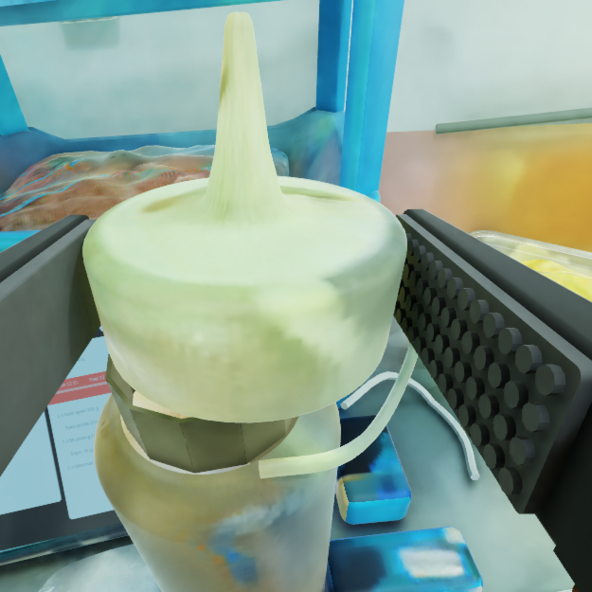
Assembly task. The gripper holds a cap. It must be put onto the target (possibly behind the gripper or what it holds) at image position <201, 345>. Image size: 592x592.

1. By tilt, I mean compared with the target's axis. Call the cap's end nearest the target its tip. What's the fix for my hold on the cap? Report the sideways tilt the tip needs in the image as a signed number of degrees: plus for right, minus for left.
4°

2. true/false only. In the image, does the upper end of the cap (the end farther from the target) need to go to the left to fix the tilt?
true

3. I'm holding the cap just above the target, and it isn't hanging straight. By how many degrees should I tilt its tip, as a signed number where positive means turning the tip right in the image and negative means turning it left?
4°

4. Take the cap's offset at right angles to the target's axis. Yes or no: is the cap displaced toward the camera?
Yes

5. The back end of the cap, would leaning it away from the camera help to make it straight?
No

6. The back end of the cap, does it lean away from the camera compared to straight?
Yes

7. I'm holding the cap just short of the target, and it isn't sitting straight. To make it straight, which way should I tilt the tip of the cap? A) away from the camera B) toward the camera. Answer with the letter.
A

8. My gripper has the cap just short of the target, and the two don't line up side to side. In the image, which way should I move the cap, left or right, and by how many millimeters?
Left, 12.8 mm
